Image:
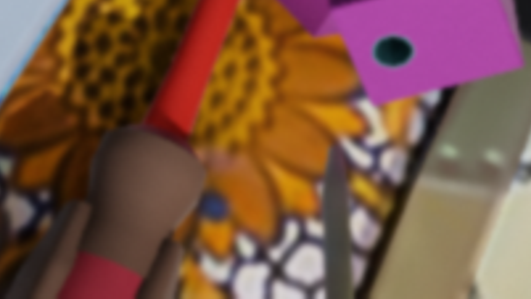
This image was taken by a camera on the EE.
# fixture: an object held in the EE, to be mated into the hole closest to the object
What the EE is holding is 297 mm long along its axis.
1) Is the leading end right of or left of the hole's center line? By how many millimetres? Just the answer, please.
9.8 mm left
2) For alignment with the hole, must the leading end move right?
yes
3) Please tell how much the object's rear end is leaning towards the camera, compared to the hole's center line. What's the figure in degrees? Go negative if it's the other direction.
10
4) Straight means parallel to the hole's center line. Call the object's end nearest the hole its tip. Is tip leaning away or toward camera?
away
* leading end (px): x=334, y=146
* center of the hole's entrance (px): x=393, y=51
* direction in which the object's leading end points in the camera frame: [0.00, -0.42, 0.91]
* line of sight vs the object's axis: 34°
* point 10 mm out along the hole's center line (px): x=397, y=96
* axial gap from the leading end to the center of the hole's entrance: 19.9 mm
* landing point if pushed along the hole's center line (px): x=329, y=54
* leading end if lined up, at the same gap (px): x=401, y=143
